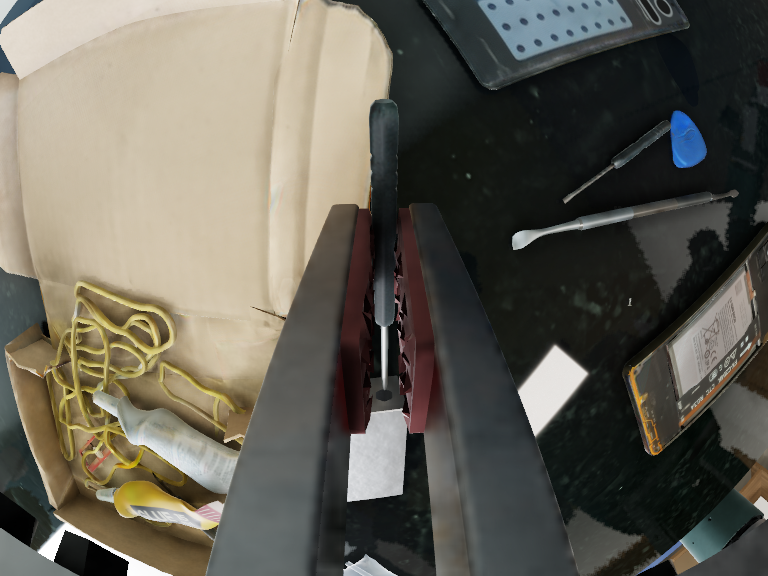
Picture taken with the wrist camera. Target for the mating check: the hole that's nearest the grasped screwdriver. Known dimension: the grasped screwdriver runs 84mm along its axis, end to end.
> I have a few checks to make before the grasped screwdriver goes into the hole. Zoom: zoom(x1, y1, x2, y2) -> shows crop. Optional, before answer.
zoom(310, 270, 460, 420)
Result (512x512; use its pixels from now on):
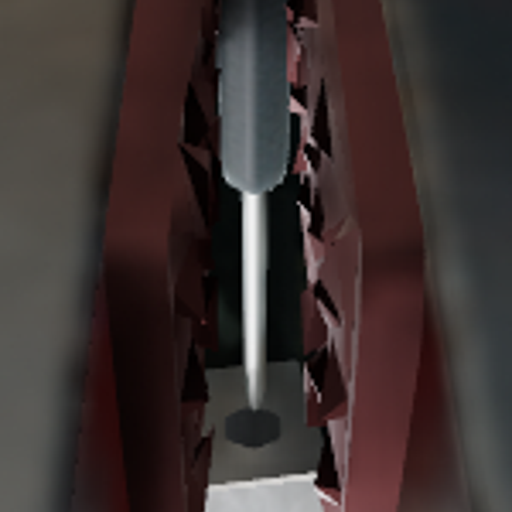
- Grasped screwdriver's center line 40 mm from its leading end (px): (253, 98)
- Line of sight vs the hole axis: 47.0°
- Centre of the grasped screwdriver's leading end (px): (255, 406)
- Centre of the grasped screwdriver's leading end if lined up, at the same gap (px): (252, 419)
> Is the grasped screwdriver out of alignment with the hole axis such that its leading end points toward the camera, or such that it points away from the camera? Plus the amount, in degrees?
Away, 17.6°
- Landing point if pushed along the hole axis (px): (255, 414)
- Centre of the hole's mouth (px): (252, 427)
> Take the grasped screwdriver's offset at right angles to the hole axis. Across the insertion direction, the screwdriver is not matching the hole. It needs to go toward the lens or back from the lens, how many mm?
Toward the lens, 2 mm.
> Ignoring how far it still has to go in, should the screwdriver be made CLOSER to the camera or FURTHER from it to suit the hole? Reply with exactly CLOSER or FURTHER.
CLOSER
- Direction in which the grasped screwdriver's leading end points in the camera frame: [0.01, 0.72, 0.69]
